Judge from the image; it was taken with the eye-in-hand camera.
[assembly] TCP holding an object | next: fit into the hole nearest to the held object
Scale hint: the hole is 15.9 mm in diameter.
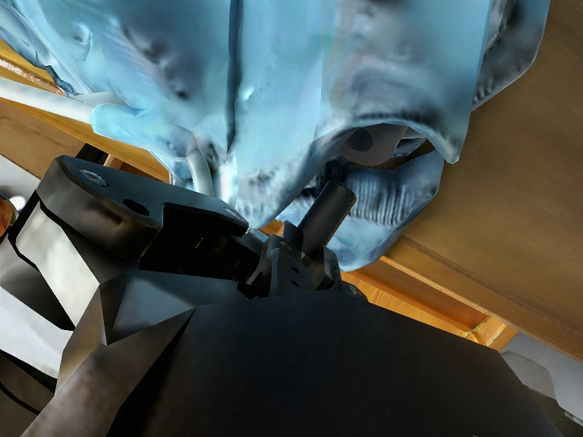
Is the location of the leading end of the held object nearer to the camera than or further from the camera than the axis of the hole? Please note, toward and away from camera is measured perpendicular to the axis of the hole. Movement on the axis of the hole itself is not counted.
nearer

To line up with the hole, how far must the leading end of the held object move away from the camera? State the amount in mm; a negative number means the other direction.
+3

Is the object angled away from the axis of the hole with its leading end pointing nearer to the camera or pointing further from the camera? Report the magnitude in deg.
15.4° nearer

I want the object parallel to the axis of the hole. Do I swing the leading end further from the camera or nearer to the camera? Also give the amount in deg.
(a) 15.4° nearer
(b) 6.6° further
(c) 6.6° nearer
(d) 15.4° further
d

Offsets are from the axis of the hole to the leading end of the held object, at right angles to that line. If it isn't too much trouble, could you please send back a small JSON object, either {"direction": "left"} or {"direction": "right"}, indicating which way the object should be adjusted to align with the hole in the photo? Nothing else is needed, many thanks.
{"direction": "left"}

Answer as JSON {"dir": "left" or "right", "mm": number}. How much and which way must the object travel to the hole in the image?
{"dir": "left", "mm": 7}

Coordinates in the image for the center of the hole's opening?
[356, 138]

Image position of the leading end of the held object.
[343, 189]

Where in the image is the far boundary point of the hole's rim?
[350, 148]

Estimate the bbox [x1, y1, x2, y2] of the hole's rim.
[340, 124, 373, 151]

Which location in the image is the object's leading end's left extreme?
[329, 180]

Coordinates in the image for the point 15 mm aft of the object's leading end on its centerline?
[323, 219]

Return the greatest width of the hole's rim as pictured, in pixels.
36

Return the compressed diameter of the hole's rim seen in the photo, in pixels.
23

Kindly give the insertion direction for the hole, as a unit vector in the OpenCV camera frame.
[0.49, -0.74, 0.46]

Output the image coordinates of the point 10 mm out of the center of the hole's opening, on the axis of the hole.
[346, 153]

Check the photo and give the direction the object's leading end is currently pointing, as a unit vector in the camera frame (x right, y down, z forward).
[0.56, -0.80, 0.21]

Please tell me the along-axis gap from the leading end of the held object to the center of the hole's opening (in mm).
28

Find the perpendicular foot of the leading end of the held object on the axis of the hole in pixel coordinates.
[327, 184]

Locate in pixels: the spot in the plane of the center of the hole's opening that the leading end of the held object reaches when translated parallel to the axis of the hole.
[371, 143]

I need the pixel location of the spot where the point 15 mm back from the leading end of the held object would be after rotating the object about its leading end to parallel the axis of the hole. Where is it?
[326, 217]
